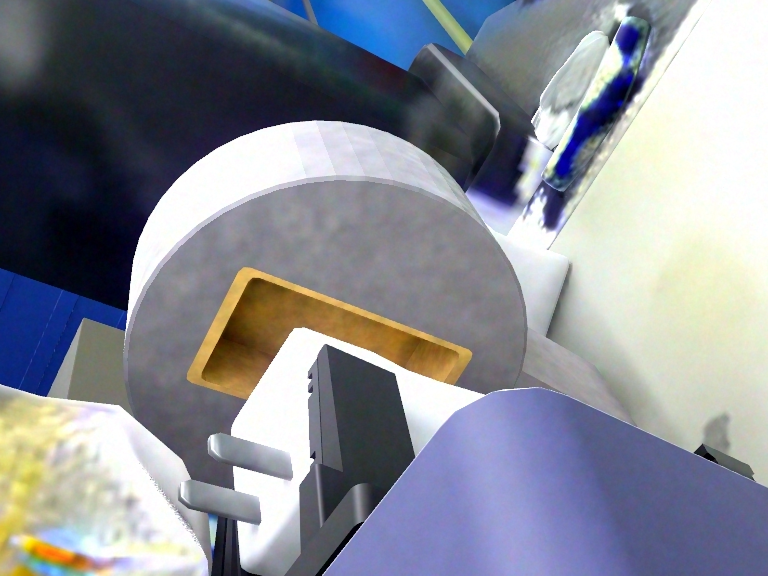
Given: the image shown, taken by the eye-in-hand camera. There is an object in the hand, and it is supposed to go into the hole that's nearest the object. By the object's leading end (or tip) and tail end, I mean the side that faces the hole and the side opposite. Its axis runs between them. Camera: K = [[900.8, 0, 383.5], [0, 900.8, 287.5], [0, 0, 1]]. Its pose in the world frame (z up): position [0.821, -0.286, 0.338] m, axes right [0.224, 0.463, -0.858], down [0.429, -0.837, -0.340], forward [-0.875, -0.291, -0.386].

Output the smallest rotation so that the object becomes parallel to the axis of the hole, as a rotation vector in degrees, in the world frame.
[0, -3, 5]
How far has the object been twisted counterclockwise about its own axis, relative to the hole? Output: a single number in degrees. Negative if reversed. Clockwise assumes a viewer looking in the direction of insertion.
-2
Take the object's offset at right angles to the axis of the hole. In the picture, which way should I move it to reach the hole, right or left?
left
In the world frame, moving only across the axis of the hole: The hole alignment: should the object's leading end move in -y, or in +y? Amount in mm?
-y, 12 mm
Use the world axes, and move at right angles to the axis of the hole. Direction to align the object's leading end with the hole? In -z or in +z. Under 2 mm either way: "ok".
ok
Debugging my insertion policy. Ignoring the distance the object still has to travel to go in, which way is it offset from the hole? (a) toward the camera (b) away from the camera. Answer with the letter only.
a
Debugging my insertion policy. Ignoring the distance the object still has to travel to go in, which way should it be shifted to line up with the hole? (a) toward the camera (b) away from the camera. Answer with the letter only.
b
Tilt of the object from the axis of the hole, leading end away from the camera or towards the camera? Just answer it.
towards
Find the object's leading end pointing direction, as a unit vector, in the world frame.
[-0.99, 0.16, 0.05]
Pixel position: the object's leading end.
(382, 413)
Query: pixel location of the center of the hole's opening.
(333, 365)
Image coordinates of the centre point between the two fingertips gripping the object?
(304, 439)
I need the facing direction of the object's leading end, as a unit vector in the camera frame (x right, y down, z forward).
[-0.19, -0.57, 0.80]
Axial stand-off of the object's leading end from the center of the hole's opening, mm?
37 mm
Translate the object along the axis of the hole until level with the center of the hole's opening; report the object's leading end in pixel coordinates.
(356, 329)
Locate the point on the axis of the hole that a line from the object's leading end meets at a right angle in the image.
(356, 453)
